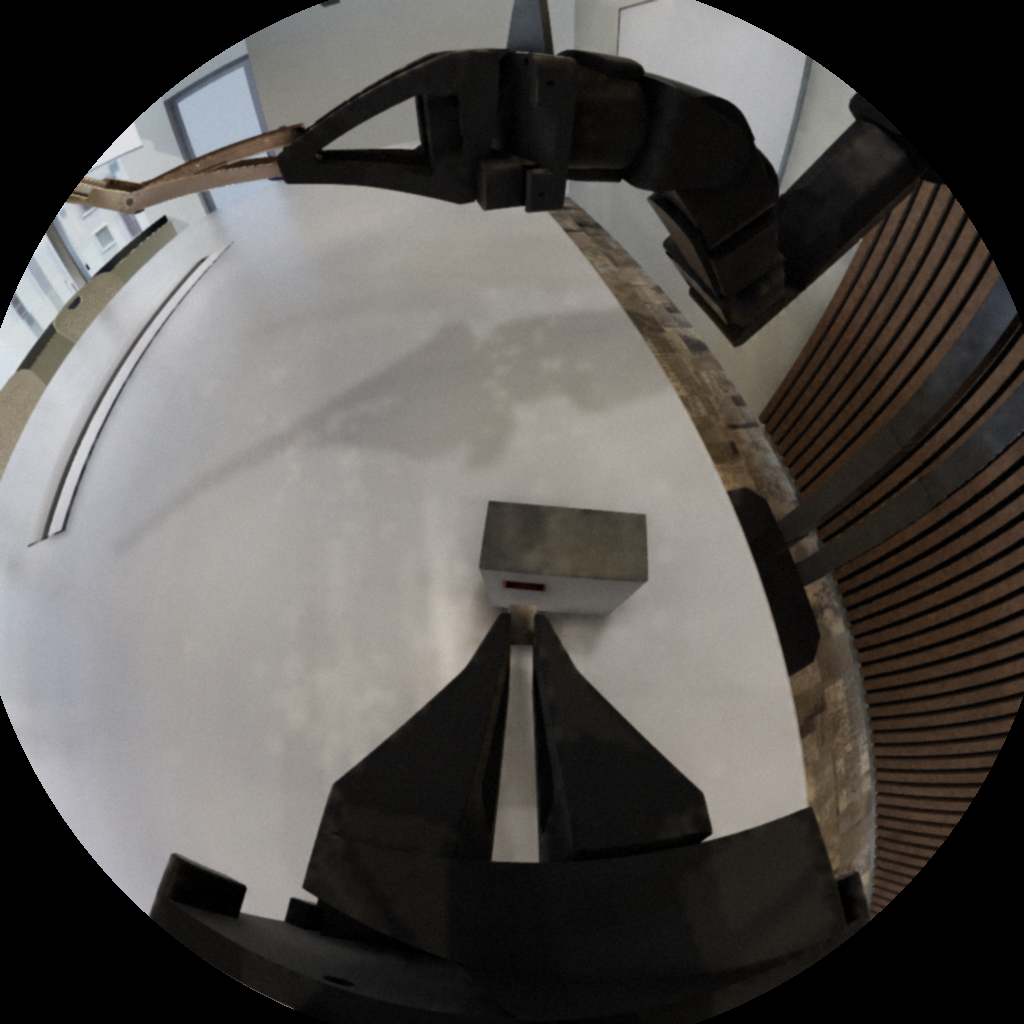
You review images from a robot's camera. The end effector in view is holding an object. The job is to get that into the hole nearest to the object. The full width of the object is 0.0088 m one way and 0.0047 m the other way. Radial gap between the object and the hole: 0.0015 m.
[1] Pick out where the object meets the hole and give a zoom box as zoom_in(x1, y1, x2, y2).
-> zoom_in(460, 560, 560, 660)
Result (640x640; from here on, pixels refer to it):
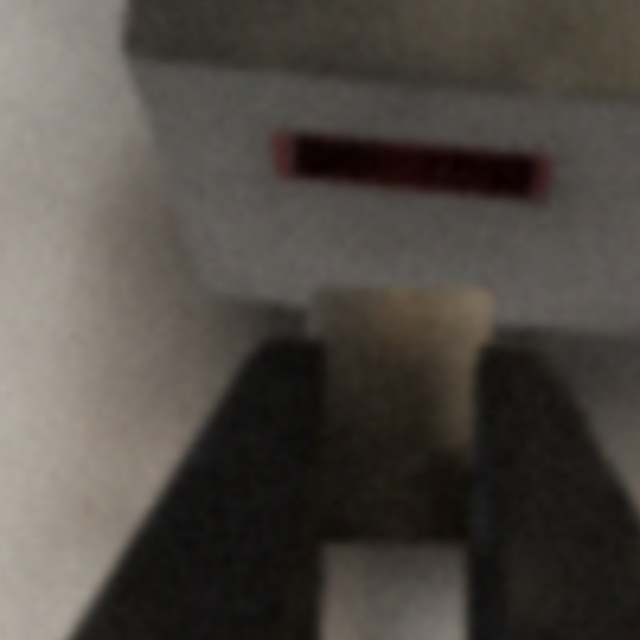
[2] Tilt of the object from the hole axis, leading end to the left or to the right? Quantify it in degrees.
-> 5° left
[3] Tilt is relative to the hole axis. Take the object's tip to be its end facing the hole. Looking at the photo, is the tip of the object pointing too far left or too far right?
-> It's pointing too far left.
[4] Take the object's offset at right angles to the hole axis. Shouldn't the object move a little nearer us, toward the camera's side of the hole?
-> Yes
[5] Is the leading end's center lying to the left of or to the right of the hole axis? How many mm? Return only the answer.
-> 0 mm
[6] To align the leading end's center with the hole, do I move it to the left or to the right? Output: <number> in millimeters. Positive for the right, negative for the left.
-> 0
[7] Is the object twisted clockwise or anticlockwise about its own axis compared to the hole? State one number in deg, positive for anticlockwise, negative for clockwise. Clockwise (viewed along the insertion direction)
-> 0
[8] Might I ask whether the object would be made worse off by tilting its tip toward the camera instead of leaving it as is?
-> Yes
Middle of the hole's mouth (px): (411,167)
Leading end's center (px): (401,285)
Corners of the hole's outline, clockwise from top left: (285,133), (539,157), (530,198), (292,176)
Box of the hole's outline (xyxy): [285, 133, 539, 198]
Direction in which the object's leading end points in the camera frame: [0.02, -0.98, 0.18]
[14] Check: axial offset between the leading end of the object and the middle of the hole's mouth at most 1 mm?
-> No
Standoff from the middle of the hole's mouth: 5 mm
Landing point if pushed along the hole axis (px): (412,181)
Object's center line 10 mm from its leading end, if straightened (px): (380,487)
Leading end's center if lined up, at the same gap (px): (400,274)
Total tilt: 16°
